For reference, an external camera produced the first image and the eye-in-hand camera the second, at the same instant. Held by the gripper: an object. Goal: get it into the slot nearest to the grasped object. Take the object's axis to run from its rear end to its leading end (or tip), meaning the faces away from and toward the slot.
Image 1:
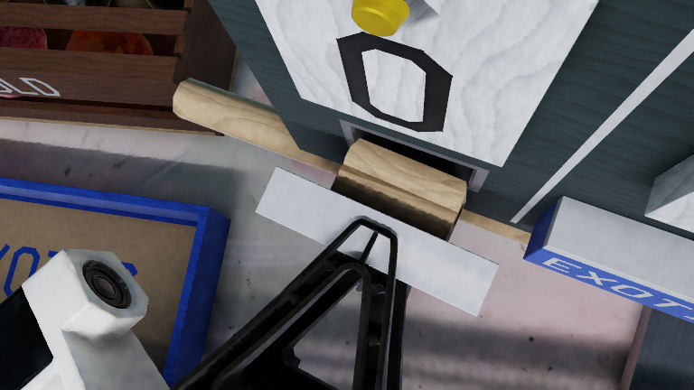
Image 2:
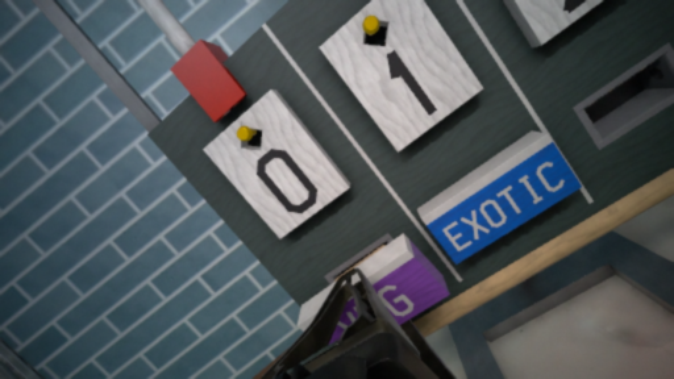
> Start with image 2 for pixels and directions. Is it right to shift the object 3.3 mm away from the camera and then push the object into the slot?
Not yet. Swing the object's rear end 7.1° toward the camera, pivoting on its leading end. Roll it 3.4° clockwise, as seen from its rear end. Then make that move, and slide it straight in.
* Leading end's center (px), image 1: [414, 163]
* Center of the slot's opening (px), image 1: [411, 157]
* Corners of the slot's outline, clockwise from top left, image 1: [351, 126], [475, 170], [468, 186], [357, 146]
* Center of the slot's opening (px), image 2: [368, 271]
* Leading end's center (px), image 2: [368, 269]
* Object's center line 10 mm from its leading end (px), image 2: [368, 279]
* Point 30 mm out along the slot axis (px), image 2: [369, 299]
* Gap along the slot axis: 2.6 mm
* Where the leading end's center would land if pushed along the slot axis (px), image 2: [368, 267]
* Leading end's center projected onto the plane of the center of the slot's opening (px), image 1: [416, 156]

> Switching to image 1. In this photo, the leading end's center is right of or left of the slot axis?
Right

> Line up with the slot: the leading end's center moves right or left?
Left
